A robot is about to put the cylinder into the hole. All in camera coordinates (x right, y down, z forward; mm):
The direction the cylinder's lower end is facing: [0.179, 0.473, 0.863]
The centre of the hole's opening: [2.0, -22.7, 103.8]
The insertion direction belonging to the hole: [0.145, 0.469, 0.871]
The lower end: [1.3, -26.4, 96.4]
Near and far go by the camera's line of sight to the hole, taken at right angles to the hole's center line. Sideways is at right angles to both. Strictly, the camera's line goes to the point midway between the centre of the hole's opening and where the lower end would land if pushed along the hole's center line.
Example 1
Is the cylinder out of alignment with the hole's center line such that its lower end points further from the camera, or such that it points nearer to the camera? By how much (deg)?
nearer, 0.7 deg
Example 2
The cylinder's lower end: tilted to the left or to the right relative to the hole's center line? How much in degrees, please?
right, 1.9 deg
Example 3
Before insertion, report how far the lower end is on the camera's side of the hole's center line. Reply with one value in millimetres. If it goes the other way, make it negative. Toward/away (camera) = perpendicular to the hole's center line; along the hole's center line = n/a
+0.4
